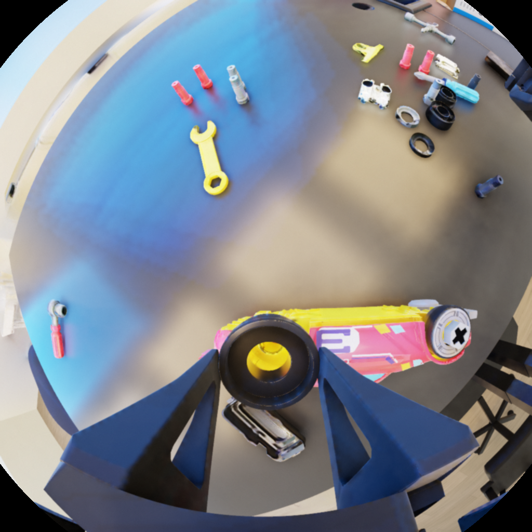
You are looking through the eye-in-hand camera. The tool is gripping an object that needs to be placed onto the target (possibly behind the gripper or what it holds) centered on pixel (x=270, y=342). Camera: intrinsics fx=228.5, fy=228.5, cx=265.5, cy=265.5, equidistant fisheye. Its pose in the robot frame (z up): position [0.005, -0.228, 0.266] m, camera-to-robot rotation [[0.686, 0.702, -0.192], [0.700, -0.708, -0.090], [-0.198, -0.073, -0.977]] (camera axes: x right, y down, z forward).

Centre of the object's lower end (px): [268, 352]
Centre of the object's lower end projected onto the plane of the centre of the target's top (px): [279, 336]

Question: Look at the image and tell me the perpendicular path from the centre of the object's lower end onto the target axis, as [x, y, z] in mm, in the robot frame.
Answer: [-0.8, -7.7, 0.0]

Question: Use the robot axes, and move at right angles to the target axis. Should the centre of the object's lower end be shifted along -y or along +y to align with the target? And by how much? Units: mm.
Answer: -y, 8 mm

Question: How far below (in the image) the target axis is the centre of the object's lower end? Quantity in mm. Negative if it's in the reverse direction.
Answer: -5

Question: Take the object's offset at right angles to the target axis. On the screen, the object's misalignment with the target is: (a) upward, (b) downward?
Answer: (a) upward

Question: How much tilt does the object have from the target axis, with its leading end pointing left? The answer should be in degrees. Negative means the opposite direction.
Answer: 11

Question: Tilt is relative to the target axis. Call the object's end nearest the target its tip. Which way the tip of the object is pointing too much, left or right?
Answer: It points too much to the left.

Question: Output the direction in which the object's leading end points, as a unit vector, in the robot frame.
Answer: [-0.15, -0.12, -0.98]

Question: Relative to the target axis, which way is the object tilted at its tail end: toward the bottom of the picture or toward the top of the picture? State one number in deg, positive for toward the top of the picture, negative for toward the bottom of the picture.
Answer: -1
